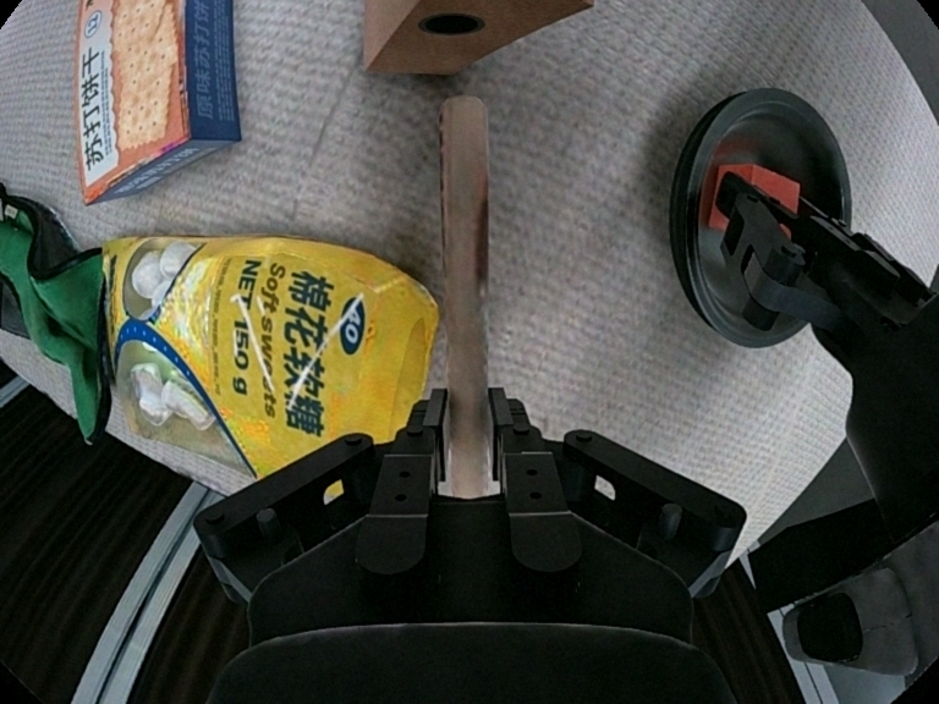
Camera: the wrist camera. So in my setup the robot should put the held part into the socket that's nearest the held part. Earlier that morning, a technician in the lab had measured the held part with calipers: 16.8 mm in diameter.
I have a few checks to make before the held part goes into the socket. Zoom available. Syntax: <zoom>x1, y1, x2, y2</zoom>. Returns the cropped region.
<zoom>310, 0, 650, 340</zoom>
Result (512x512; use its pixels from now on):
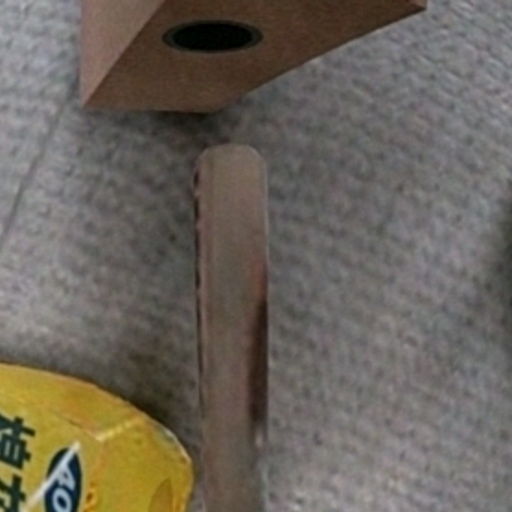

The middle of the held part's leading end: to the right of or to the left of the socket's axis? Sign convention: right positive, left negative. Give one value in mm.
3.6

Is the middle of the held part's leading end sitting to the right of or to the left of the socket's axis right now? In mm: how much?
3.6 mm right

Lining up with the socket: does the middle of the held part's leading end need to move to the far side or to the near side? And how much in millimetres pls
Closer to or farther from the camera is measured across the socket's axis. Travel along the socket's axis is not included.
8.2 mm to the near side

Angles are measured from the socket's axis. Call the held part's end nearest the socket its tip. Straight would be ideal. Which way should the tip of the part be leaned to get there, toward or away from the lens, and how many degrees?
Toward the lens, 4.8°
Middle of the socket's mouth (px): (212, 37)
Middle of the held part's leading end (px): (229, 151)
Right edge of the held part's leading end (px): (259, 150)
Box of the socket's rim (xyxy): [172, 23, 253, 50]
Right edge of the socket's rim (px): (253, 37)
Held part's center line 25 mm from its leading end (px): (231, 253)
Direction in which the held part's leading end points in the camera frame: [-0.01, -0.93, -0.36]
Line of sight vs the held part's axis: 74.3 deg
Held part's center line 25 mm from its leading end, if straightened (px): (230, 254)
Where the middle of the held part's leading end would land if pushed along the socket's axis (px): (228, 49)
